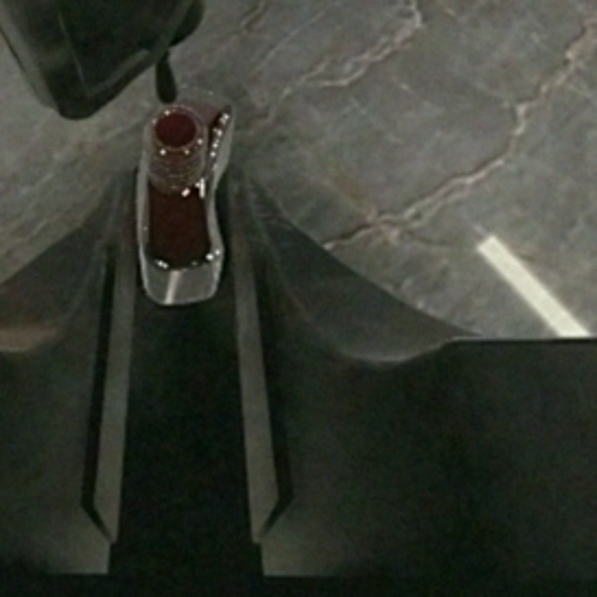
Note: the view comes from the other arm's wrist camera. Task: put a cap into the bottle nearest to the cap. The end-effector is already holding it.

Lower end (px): (168, 97)
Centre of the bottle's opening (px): (175, 129)
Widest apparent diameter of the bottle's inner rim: 41 px
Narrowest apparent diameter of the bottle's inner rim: 35 px
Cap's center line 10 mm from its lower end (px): (161, 65)
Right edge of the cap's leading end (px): (179, 96)
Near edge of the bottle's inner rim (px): (176, 147)
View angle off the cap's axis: 31 degrees
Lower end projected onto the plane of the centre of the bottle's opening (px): (169, 124)
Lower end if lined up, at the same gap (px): (174, 102)
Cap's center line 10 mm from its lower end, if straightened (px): (166, 61)
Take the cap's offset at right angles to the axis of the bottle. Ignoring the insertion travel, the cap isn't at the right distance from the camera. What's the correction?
Bring it closer to the camera.
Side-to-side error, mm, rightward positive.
-1.0 mm
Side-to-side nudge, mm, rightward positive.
1.0 mm
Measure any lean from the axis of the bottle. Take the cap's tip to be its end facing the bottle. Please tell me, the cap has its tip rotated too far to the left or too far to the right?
Too far to the right.
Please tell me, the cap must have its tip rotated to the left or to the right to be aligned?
To the left.
